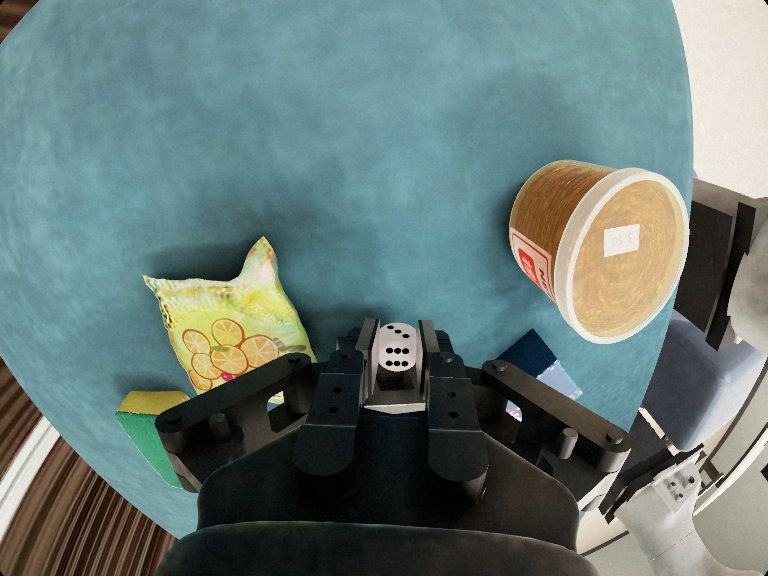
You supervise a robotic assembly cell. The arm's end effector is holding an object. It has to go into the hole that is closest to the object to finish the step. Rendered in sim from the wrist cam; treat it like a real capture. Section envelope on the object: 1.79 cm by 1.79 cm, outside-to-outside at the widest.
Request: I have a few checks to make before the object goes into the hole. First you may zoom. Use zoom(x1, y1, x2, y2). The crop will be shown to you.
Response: zoom(340, 320, 440, 420)
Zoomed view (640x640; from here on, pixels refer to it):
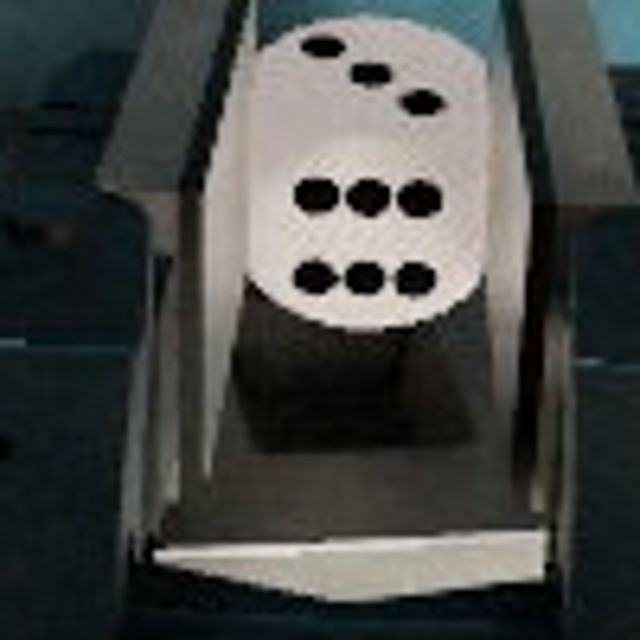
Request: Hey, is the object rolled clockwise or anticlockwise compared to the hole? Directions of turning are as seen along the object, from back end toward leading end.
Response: Clockwise
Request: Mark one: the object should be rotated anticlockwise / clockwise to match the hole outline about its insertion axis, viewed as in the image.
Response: anticlockwise
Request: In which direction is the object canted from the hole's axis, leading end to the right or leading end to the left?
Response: Right
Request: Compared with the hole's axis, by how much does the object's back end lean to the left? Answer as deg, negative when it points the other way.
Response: 8
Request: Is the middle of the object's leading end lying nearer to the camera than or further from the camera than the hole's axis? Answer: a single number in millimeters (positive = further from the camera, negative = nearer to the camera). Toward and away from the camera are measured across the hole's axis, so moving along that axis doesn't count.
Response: 2.3
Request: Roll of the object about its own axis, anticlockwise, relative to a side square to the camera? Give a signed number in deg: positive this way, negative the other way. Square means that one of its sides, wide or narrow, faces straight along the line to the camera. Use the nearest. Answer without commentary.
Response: 1
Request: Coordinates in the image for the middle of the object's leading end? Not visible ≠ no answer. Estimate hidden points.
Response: [363, 261]
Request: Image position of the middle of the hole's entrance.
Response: [342, 372]
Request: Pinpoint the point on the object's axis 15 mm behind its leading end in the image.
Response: [370, 105]
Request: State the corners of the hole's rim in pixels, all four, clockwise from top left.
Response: [210, 300], [422, 297], [481, 445], [253, 455]
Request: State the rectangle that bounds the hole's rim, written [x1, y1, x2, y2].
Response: [210, 297, 481, 455]
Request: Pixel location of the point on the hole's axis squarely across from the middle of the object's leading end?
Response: [363, 279]
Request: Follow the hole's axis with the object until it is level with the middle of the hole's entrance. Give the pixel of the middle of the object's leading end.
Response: [342, 354]
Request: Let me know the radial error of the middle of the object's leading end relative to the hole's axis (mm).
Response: 2.3 mm
